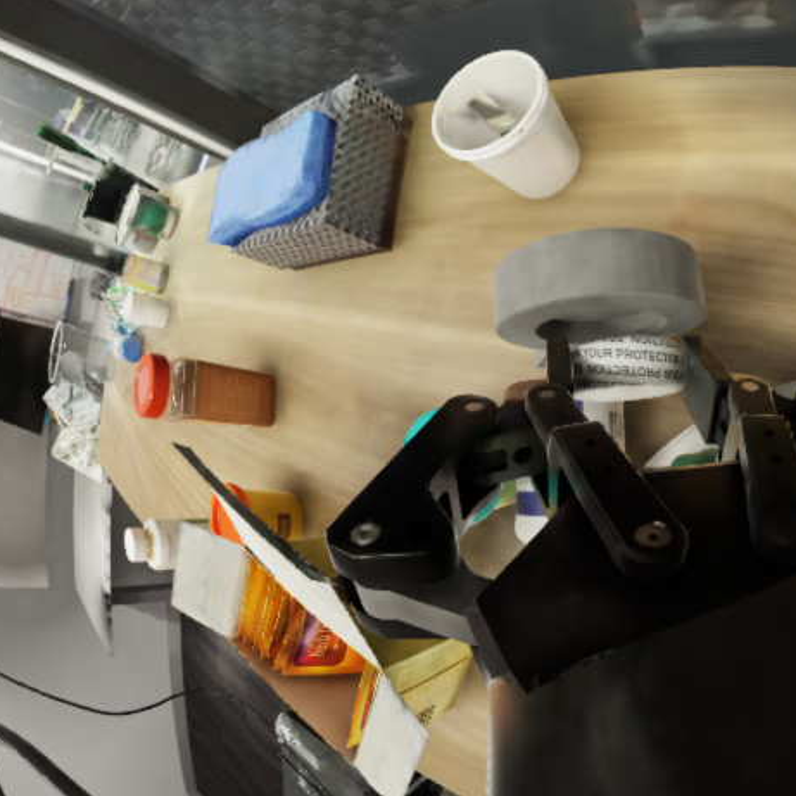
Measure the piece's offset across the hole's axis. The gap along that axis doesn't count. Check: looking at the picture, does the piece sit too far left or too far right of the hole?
Too far right
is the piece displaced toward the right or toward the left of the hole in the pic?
toward the right
